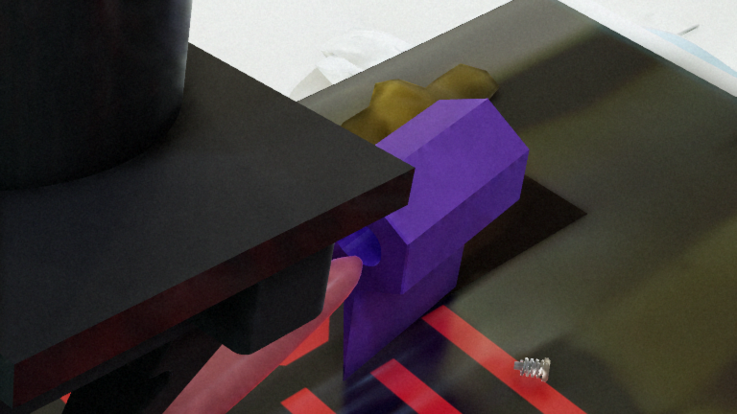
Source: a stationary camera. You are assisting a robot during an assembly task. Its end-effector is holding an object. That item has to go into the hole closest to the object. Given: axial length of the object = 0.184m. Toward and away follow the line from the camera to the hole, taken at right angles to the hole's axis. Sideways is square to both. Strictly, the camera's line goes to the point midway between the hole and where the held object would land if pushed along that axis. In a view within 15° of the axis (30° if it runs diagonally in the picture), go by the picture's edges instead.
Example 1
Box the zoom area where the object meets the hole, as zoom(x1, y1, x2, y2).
zoom(300, 190, 450, 340)
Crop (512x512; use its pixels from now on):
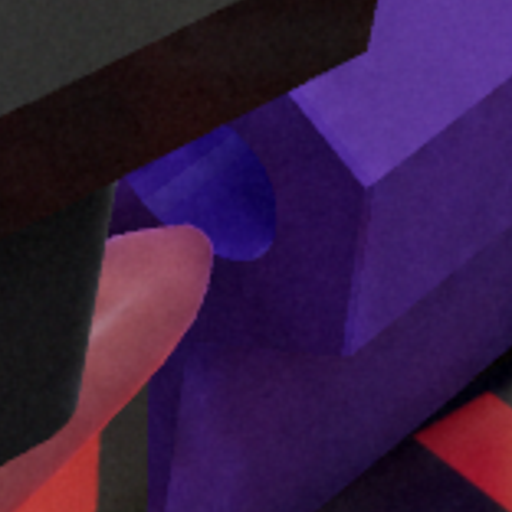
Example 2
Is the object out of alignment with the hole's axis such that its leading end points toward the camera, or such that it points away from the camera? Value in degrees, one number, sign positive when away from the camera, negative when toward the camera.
-5
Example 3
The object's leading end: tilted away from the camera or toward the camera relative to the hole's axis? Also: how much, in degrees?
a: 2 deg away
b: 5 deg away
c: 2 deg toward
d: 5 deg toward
d
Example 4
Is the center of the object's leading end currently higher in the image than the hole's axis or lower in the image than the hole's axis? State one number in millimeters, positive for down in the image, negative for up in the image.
3.2
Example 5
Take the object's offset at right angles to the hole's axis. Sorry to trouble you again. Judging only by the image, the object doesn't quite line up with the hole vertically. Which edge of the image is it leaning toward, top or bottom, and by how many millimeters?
Bottom, 3.2 mm
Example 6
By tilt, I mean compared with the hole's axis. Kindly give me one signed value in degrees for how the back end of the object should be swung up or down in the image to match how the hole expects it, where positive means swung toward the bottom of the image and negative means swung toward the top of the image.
-3°
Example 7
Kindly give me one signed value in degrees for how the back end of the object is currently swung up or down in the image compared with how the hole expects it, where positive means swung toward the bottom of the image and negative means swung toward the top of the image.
+3°
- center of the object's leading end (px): (197, 241)
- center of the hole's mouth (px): (196, 175)
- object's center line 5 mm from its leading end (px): (142, 288)
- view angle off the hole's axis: 53 deg
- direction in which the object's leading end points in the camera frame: [0.65, -0.54, 0.54]
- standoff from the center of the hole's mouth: 2.5 mm
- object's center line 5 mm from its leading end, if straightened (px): (143, 282)
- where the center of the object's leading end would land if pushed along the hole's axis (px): (223, 221)
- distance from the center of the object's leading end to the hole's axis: 3.3 mm
